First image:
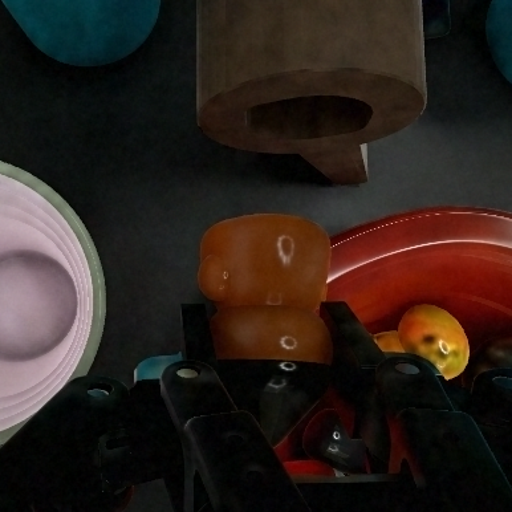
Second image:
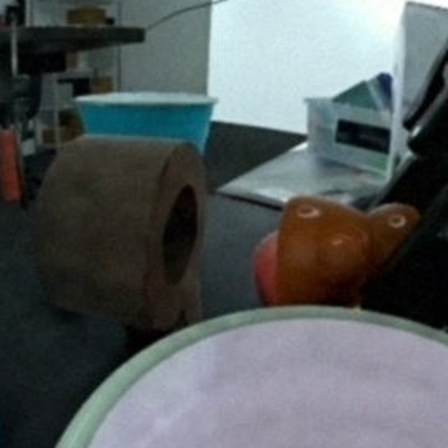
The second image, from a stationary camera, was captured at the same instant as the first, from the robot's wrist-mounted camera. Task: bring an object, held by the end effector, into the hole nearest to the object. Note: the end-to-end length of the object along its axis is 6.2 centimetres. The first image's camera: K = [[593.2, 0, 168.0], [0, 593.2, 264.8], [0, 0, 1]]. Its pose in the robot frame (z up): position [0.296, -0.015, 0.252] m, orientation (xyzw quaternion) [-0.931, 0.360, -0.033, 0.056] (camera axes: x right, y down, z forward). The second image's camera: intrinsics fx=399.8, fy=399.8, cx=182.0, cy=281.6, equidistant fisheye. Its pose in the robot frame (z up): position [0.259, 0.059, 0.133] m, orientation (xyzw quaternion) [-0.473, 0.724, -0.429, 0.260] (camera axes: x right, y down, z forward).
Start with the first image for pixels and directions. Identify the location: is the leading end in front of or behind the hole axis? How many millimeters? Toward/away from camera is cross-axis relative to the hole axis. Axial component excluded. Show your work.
The first image: leading end at x=261, y=225, hole at x=306, y=119
The second image: leading end at x=277, y=255, hole at x=181, y=236
Let g be the gap along the axis, d the offset away from the first image's camera, and s the offset to the right in the first image
s ≈ -13.8 mm
In the first image it looks 28.9 mm out along the axis: 0.94 g + 0.35 d + 0.01 s = 28.9
In the second image it looks 0.7 mm across the axis (down is positive): 0.8 d - 0.6 s = 0.7
Solving: g = 34.4 mm, d = -9.5 mm
Answer: in front, 9.5 mm
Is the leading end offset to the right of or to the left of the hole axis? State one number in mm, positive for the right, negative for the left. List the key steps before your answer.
Leading end at x=261, y=225, hole at x=306, y=119
Gap along the axis ≈ 34.6 mm
Pushed straight in, it lands at x=260, y=111
Its miss has a component of 46.6 px to the left
Scale that way ≈ 3.38 px/mm
Offset = 46.6 / 3.38 = 13.8 mm
Answer: -13.8
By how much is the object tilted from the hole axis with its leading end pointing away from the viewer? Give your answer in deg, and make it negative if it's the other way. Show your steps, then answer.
If it were straight, the object would be seen about 79° from end-on
It's seen about 72° from end-on
Its tail end leans 79 - 72 = 7° toward the viewer, so its leading end points away from the viewer
Answer: 7
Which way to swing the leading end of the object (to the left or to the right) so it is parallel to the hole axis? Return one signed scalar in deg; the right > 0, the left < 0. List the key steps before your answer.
Leading end at x=261, y=225
50 mm back along its center line: x=266, y=403
If it were straight, that would be at x=264, y=402
The difference has a component of 2.3 px to the right
At about 3.7 px/mm, that's 2.3 / 3.7 = 0.6 mm
Its tail end leans asin(0.6 / 50) = 1° that way, so its leading end points to the left
Answer: 1
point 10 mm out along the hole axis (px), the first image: x=307, y=151
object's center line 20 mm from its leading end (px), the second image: x=345, y=259
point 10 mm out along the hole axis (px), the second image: x=209, y=241
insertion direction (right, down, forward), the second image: [-0.95, -0.18, 0.25]
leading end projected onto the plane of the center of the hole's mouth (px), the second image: x=167, y=236
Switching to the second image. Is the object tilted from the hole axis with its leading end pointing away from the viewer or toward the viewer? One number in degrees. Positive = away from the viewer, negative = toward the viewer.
4
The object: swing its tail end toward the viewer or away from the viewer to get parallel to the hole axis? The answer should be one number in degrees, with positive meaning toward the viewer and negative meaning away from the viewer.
-4
